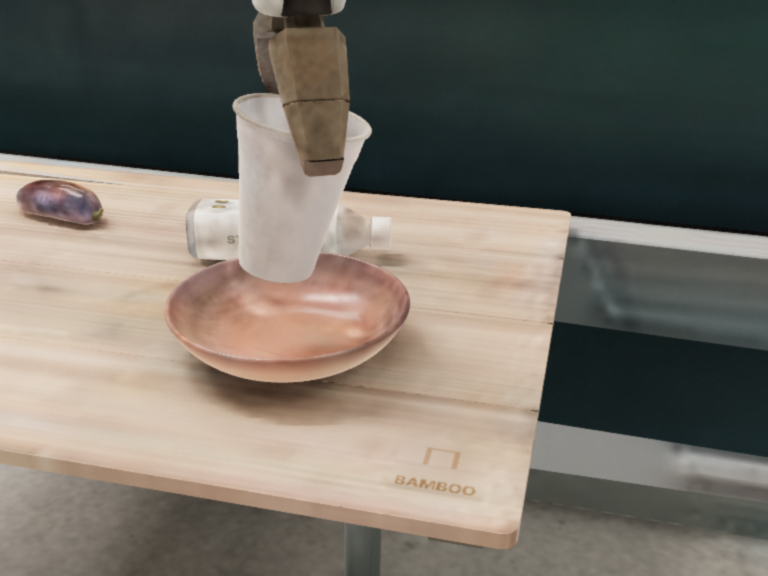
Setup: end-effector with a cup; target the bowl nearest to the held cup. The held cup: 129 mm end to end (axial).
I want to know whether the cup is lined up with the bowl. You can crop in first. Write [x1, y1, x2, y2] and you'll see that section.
[20, 60, 490, 530]
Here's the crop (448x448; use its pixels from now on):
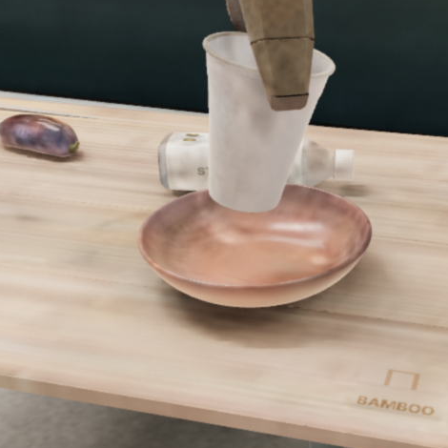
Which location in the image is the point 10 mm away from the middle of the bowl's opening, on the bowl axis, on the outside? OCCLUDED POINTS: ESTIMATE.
(255, 217)
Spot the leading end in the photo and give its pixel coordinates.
(243, 196)
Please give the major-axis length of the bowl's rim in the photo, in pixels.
226 px
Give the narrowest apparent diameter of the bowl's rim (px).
101 px
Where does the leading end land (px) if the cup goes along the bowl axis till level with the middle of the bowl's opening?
(245, 236)
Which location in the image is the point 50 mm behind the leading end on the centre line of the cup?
(253, 142)
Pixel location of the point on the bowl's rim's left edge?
(141, 232)
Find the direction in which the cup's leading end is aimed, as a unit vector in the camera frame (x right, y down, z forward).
[-0.21, 0.88, 0.43]
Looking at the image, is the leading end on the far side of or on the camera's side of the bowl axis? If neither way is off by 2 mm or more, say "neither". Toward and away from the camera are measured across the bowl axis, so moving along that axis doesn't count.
Camera's side
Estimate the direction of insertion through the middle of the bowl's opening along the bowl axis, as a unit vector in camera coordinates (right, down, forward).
[-0.01, 0.90, 0.44]
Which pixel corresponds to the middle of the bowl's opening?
(256, 227)
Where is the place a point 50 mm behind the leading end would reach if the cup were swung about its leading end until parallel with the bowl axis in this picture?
(241, 141)
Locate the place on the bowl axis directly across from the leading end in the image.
(254, 188)
